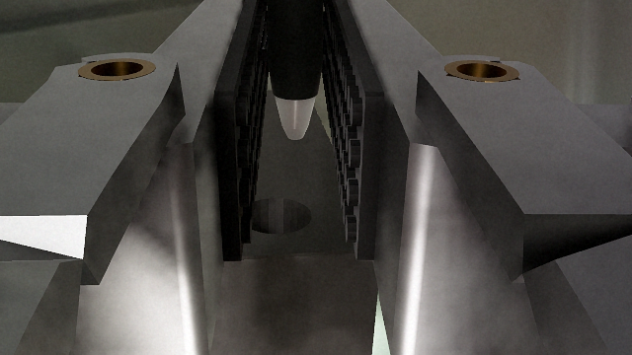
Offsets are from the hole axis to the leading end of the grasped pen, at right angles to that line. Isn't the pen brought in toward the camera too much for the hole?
No
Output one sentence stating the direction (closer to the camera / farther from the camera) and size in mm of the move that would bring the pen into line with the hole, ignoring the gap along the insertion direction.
Move it 2.5 mm closer to the camera.
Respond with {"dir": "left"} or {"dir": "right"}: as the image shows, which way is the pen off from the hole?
{"dir": "right"}
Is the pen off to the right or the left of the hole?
It's off to the right.
